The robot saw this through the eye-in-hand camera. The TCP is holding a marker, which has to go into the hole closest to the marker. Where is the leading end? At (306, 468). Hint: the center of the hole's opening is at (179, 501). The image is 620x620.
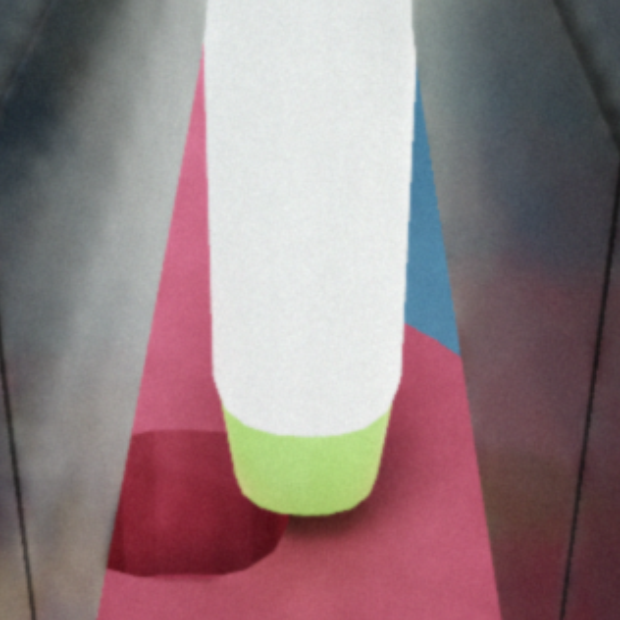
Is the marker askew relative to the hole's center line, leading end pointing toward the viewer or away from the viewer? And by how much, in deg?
away, 9°

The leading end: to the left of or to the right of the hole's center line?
right

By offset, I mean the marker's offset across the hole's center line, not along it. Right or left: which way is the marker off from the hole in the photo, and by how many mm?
Right, 8.2 mm

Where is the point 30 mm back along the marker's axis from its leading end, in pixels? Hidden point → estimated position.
(309, 125)

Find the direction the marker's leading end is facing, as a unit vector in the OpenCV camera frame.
[0.02, 0.69, 0.72]

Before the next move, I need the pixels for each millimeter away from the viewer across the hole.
10.4

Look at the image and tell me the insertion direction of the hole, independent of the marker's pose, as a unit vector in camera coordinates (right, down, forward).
[0.01, 0.79, 0.61]

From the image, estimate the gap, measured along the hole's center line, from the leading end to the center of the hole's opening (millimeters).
3.0 mm

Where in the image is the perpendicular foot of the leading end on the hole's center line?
(178, 467)

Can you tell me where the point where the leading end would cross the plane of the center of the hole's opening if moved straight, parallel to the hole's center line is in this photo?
(305, 502)

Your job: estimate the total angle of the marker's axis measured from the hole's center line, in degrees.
9°
